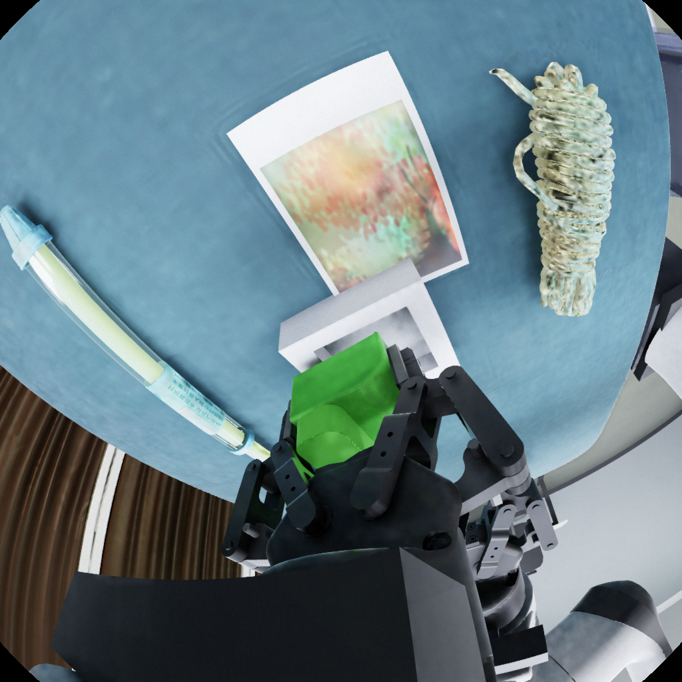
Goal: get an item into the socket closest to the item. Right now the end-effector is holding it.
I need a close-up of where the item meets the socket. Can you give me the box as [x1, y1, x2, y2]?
[280, 240, 540, 500]
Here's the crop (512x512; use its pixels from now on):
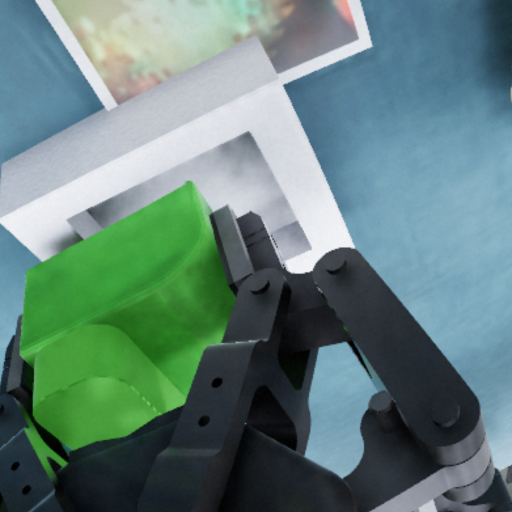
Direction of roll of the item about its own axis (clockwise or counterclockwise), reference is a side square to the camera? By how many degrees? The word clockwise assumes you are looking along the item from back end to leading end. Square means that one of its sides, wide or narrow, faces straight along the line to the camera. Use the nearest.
23° counterclockwise
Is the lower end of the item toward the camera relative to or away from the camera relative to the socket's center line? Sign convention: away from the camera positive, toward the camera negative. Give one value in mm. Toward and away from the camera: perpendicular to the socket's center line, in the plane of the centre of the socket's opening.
7.3
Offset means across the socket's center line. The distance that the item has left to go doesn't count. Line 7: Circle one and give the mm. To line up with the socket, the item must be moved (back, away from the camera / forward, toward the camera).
Forward, toward the camera, 7.3 mm
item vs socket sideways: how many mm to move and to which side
18.2 mm, right
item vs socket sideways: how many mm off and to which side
18.2 mm, left
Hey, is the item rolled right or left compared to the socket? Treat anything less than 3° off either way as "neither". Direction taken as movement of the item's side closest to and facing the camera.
neither
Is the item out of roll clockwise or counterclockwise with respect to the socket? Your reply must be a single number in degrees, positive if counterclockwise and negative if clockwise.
1
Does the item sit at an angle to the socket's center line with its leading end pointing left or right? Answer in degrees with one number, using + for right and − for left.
-1
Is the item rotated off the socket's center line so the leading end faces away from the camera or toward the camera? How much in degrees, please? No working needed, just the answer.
11° away
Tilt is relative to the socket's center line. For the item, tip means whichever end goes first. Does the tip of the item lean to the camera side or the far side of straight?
It leans to the far side, by 11°.
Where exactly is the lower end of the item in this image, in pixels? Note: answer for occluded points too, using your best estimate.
(154, 289)
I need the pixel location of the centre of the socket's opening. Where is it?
(198, 235)
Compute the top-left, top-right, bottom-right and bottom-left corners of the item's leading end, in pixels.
(23, 271), (191, 177), (272, 303), (124, 375)
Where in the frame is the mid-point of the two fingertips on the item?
(135, 284)
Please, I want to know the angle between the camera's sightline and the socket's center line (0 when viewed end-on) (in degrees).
49
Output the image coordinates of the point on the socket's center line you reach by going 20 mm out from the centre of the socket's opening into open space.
(208, 281)
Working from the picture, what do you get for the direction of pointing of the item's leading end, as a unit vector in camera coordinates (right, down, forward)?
[-0.06, -0.53, 0.84]
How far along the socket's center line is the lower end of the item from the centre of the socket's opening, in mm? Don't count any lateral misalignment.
13.5 mm
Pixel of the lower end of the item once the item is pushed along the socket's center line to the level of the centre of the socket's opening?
(149, 259)
